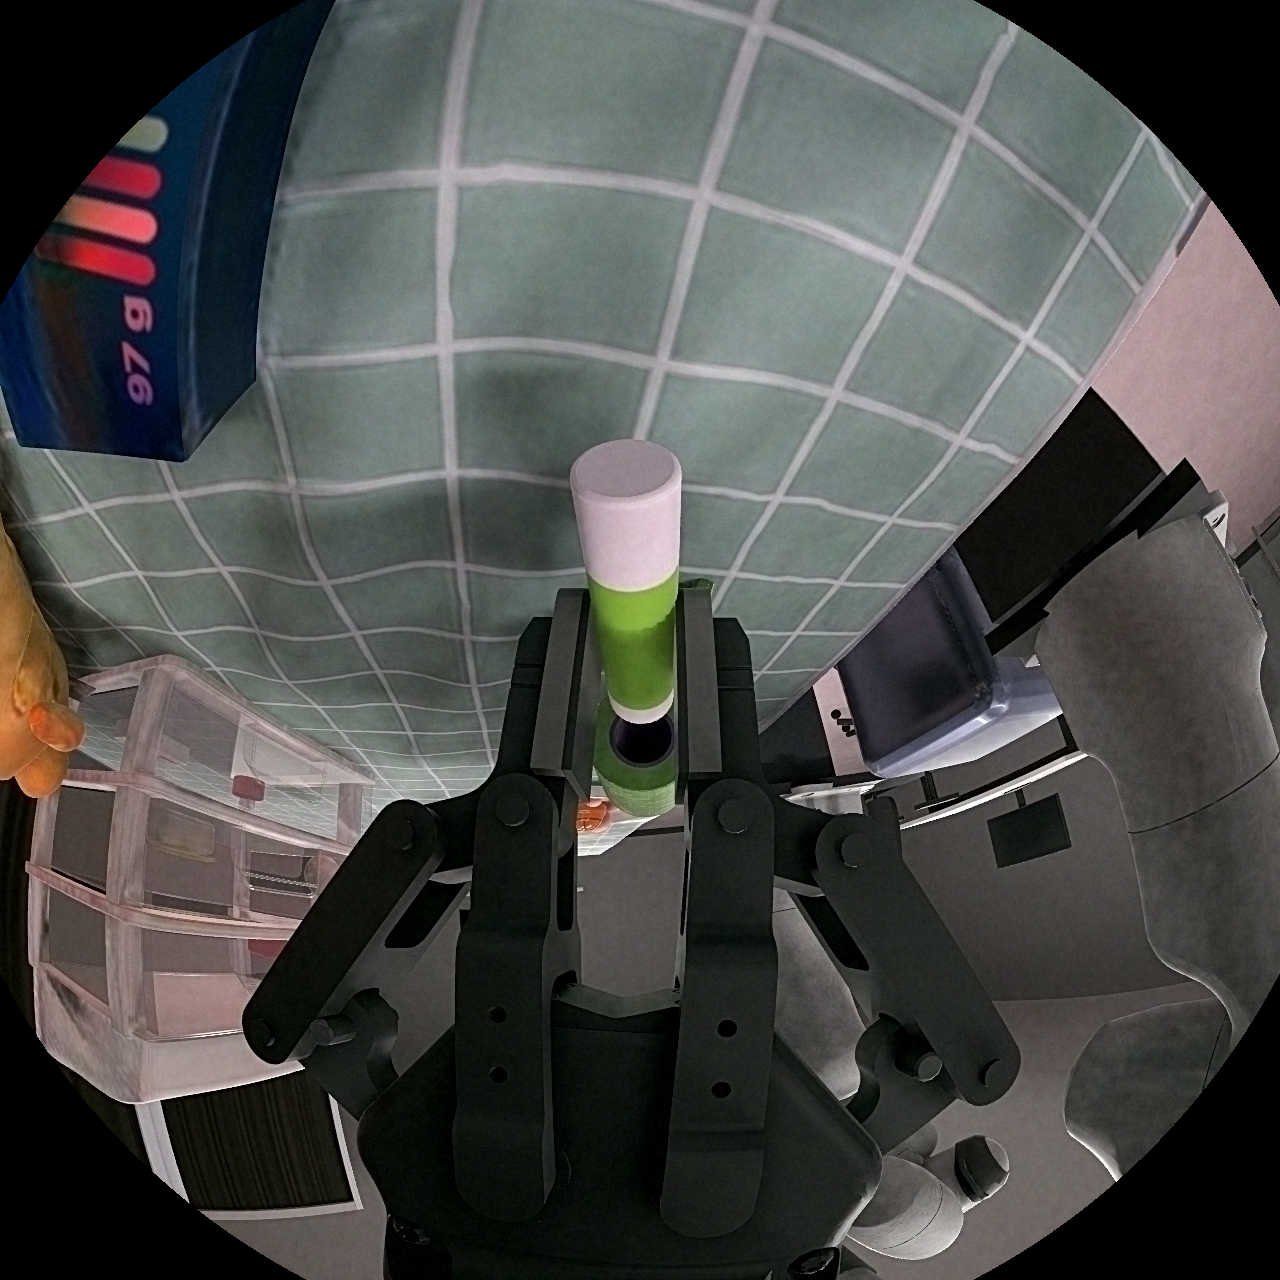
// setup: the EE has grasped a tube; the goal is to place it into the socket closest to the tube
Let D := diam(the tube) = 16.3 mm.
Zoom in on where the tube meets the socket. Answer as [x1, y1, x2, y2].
[520, 520, 780, 780]
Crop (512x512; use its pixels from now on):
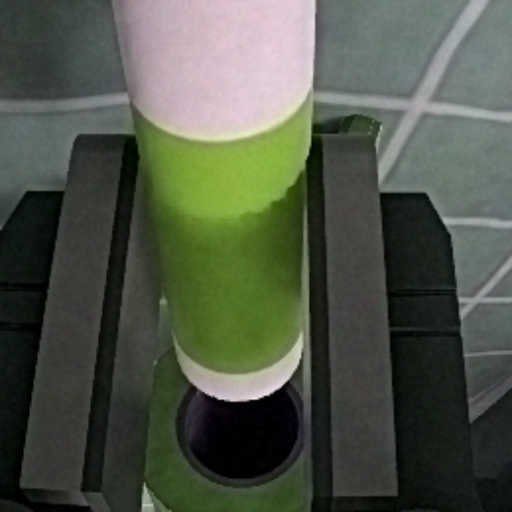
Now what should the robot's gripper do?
Tilt the tube's rear end 5.0 deg closer to the camera, pivoting on its leading end. Move the tube 2.0 mm closer to the camera. Then push it straight in.
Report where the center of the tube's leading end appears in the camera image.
(239, 346)
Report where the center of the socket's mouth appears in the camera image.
(241, 424)
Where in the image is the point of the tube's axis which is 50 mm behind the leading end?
(219, 77)
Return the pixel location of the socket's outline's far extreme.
(238, 371)
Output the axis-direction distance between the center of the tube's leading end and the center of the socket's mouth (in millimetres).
25.7 mm
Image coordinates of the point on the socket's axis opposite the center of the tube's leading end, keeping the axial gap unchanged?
(238, 361)
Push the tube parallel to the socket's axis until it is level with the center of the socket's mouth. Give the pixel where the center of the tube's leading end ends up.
(242, 411)
